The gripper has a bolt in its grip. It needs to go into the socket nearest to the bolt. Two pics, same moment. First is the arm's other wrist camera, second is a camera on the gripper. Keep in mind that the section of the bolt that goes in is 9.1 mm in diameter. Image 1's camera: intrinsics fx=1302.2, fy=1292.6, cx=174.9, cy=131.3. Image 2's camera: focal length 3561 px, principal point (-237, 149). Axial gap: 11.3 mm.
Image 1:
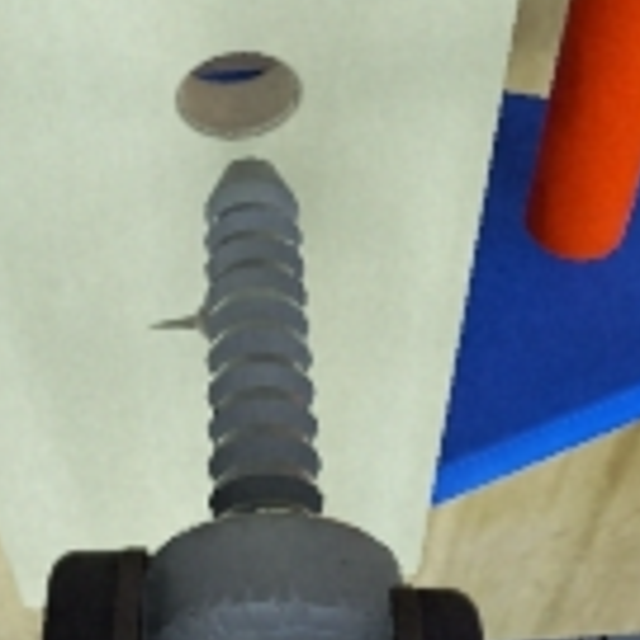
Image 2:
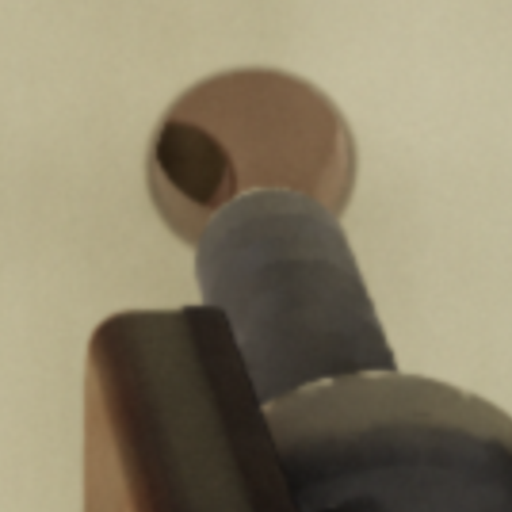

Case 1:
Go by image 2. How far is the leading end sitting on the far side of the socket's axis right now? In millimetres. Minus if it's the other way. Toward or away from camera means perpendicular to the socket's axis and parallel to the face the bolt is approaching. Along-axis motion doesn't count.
0.3
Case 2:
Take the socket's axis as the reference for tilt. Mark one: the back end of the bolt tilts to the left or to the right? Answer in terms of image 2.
right
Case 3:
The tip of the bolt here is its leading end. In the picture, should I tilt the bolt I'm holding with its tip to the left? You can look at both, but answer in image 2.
No
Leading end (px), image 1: (250, 176)
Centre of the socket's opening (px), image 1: (238, 97)
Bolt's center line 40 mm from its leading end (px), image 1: (269, 555)
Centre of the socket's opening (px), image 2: (251, 166)
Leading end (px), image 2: (261, 231)
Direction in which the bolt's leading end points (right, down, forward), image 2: [0.00, -0.35, 0.94]
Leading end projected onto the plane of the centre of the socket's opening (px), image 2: (250, 171)
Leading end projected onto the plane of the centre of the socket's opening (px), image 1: (238, 95)
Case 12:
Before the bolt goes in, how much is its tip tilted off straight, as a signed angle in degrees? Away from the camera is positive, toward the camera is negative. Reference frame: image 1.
+3°
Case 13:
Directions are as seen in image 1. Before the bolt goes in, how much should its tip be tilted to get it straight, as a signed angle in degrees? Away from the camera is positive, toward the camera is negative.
-3°
